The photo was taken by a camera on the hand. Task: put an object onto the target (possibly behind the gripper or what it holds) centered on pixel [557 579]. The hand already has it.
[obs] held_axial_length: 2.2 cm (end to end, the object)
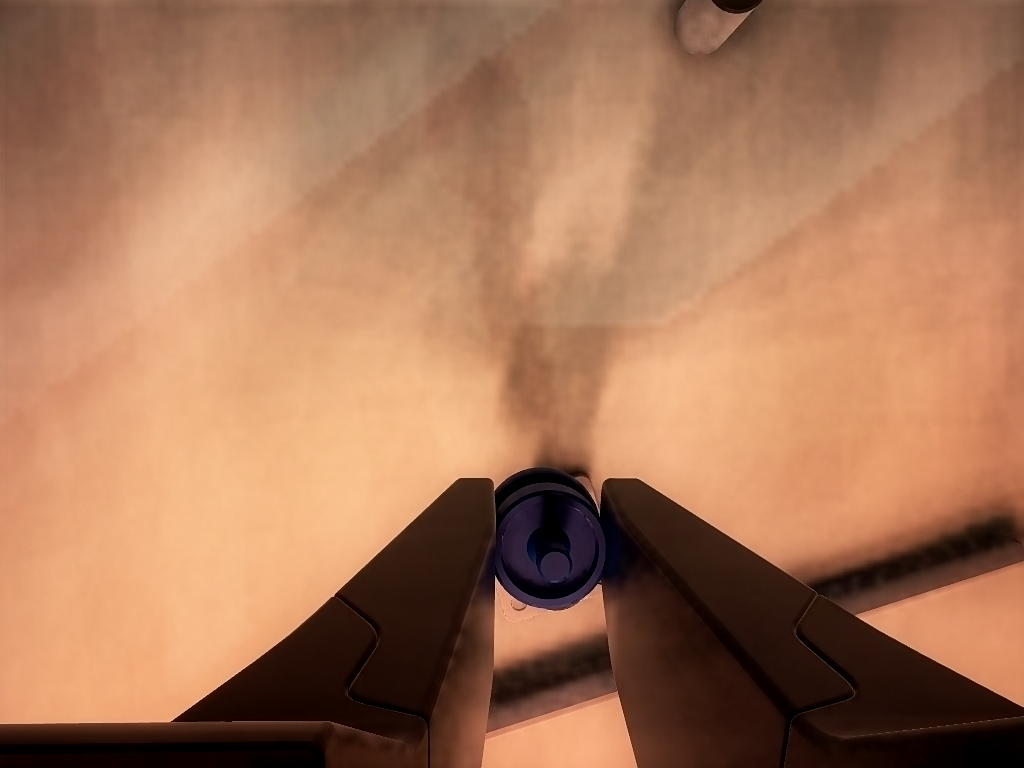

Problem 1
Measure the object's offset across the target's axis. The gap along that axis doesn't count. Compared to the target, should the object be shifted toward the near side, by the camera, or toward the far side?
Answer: Toward the far side, 8 mm.

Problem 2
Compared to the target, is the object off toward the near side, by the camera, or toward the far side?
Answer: Toward the near side, 8 mm.

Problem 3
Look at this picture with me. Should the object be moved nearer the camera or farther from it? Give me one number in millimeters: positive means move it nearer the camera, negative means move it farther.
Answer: -8 mm
